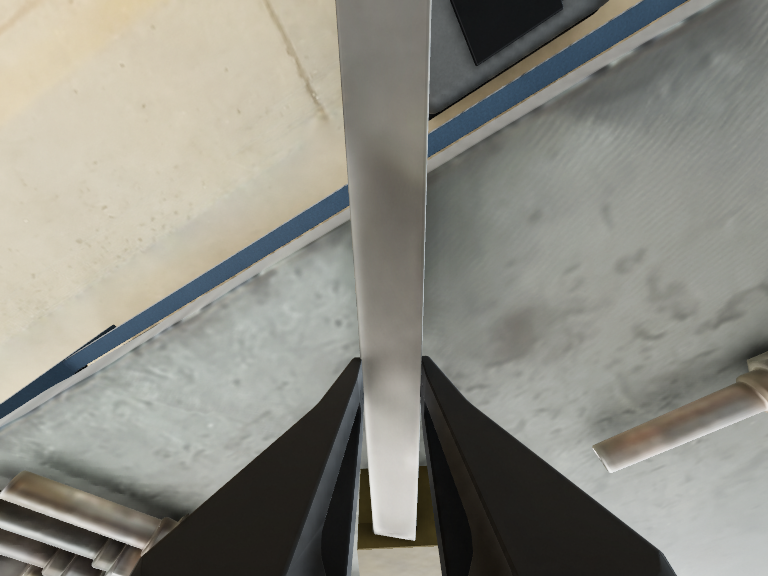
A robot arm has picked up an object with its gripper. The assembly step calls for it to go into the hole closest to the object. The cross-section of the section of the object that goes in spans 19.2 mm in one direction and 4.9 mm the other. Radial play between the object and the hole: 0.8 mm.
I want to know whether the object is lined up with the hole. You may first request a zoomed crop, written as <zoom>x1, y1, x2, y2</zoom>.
<zoom>330, 430, 470, 570</zoom>
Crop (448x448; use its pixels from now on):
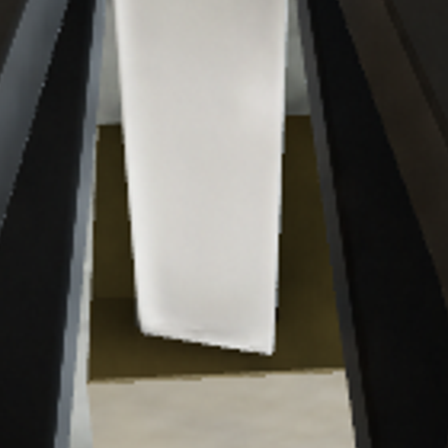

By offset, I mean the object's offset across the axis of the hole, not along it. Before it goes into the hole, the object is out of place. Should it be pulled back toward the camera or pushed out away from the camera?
Pushed out

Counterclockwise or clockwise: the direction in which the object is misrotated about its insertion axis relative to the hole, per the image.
clockwise

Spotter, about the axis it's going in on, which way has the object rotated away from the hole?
Clockwise

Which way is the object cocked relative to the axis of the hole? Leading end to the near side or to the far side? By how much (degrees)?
0°

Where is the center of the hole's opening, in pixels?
[206, 300]

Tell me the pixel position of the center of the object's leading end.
[207, 326]

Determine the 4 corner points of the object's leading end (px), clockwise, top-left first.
[146, 297], [275, 318], [272, 356], [139, 334]

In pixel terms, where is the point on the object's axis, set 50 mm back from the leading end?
[201, 85]

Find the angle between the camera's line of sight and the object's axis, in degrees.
28°

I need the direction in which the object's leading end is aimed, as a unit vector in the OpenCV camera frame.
[0.03, 0.91, 0.41]

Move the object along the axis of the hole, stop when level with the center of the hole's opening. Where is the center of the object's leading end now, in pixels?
[207, 326]

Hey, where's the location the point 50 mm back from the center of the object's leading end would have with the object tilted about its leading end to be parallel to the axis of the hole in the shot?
[203, 87]

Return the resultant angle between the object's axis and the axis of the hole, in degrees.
0°
